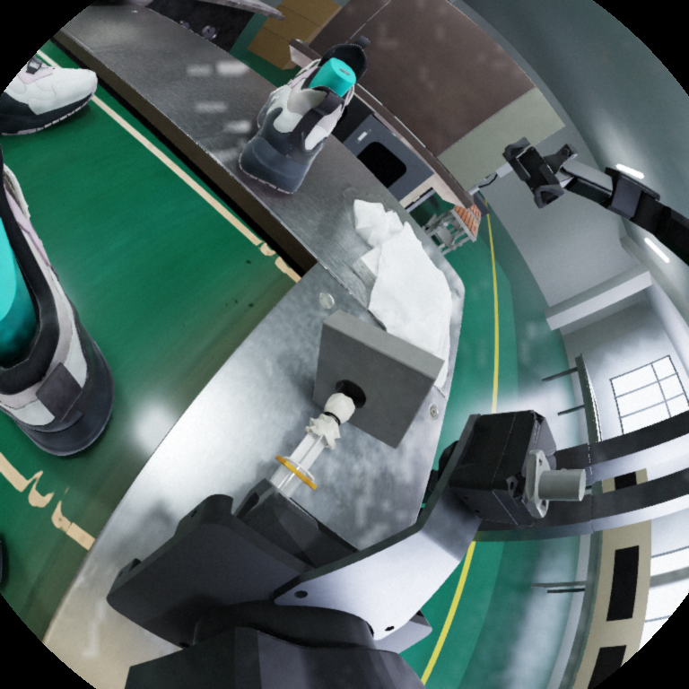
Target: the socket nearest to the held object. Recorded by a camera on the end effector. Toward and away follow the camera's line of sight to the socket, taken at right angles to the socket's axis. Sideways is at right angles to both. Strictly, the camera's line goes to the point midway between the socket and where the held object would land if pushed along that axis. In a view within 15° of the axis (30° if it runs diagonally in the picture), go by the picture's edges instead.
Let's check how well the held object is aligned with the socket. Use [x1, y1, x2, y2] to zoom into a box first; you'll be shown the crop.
[250, 350, 390, 490]
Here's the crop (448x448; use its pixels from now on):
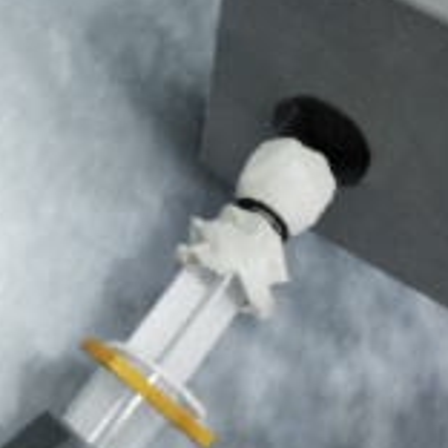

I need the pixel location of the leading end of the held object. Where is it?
(309, 157)

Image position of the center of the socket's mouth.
(320, 142)

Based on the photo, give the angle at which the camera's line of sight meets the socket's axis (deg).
52°

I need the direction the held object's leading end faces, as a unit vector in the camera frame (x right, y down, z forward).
[0.51, -0.61, 0.60]

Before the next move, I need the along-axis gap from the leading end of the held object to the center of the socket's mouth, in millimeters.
3.0 mm

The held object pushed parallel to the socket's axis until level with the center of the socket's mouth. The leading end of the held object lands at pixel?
(315, 148)

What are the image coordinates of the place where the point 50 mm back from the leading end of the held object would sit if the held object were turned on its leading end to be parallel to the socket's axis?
(173, 319)

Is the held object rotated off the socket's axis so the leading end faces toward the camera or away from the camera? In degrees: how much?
Toward, 8°

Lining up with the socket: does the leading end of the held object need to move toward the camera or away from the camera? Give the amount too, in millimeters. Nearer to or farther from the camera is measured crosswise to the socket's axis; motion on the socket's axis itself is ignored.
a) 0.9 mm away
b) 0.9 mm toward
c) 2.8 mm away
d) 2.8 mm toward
d
